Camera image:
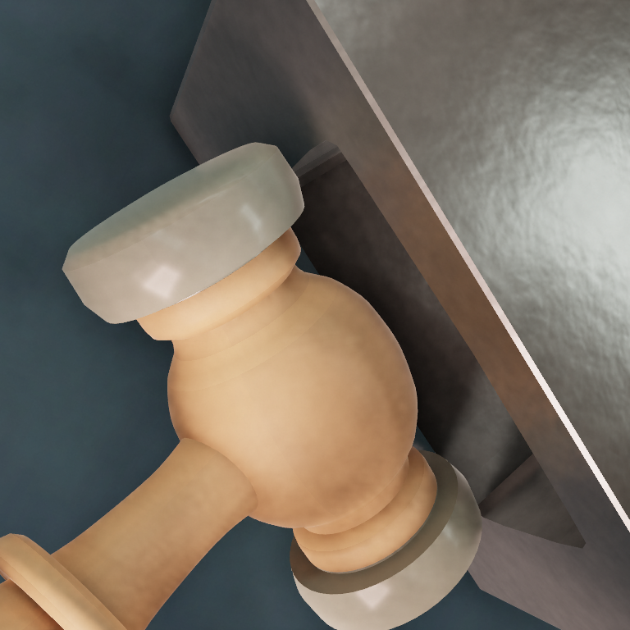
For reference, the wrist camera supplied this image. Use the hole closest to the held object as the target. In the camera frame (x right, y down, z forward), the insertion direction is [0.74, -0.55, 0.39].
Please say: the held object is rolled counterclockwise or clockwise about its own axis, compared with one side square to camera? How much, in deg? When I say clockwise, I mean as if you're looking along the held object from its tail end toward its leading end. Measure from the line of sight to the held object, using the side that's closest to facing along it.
clockwise, 26.9°

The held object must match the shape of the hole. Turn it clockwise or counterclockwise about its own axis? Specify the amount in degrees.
counterclockwise, 13.8°

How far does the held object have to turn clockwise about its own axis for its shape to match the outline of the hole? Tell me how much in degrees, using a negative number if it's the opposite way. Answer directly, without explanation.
-13.8

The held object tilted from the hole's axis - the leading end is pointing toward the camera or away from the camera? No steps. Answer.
away

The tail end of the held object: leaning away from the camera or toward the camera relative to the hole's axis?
toward

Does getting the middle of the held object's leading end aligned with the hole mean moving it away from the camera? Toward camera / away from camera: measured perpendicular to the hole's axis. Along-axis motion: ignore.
no

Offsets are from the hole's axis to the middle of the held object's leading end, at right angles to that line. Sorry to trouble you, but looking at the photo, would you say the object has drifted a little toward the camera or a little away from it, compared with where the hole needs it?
away

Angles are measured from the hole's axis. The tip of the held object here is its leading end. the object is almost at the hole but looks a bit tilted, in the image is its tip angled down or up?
its tip is angled up.

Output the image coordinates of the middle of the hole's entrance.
[417, 358]

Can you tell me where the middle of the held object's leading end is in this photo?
[365, 327]

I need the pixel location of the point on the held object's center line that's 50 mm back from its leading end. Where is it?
[134, 555]

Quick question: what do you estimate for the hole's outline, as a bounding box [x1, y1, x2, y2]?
[265, 127, 598, 556]

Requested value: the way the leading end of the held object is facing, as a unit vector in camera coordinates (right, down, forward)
[0.58, -0.58, 0.57]

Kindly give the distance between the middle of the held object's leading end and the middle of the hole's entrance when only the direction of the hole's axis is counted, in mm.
3.0 mm

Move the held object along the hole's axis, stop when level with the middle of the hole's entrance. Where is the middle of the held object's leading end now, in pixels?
[378, 318]

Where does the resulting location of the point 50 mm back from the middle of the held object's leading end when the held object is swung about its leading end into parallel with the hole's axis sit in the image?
[100, 520]
